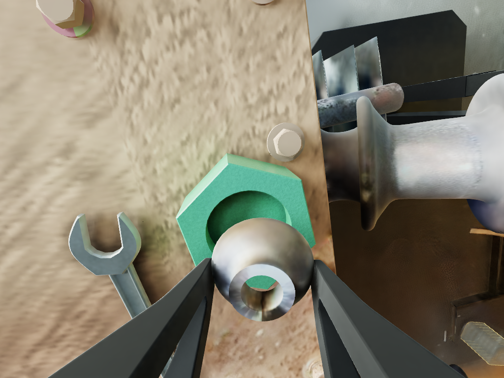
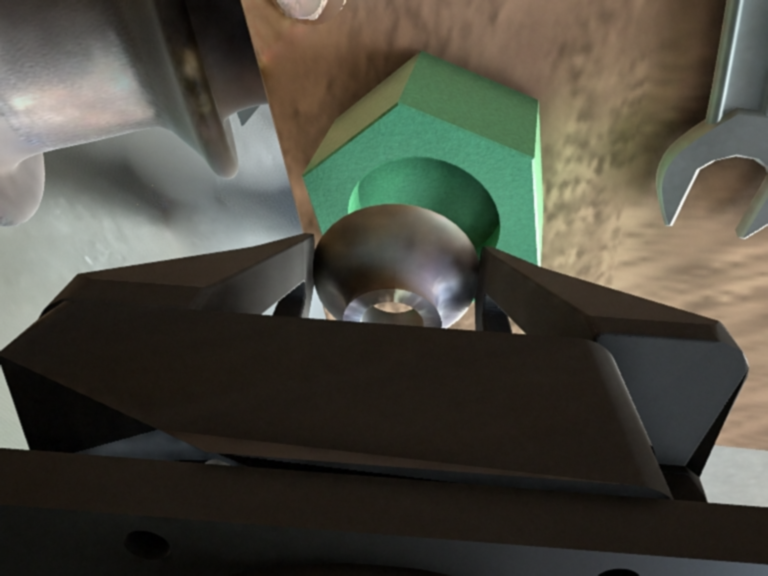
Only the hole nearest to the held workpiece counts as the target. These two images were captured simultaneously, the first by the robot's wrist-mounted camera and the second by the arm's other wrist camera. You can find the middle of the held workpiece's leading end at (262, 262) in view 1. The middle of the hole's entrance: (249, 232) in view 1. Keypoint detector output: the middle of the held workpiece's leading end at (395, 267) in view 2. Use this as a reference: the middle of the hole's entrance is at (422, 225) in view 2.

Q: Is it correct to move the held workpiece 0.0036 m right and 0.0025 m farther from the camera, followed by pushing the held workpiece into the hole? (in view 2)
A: Not yet. Swing the held workpiece's rear end 9° left, pivoting on its leading end. Then make that move, and guide it straight in.
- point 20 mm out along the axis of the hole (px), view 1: (253, 251)
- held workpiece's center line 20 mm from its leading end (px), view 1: (261, 293)
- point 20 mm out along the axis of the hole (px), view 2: (409, 268)
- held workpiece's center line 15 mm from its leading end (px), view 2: (393, 308)
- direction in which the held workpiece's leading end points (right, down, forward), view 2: [0.06, -0.69, 0.72]
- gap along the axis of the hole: 0.0237 m
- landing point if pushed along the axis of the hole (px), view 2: (412, 214)
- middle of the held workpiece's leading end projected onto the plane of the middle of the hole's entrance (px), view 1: (255, 237)

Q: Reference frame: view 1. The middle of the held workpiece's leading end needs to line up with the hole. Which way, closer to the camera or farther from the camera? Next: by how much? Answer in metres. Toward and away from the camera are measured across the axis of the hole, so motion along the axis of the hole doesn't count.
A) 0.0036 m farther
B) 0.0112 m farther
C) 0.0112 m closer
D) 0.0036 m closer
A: D

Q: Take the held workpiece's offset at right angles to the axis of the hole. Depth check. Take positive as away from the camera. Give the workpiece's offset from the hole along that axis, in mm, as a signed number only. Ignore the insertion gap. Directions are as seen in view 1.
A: +3.6

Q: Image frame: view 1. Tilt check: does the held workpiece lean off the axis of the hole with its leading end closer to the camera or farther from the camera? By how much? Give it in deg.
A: farther, 3°

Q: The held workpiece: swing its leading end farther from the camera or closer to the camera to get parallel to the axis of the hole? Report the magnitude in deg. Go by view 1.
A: closer, 3°
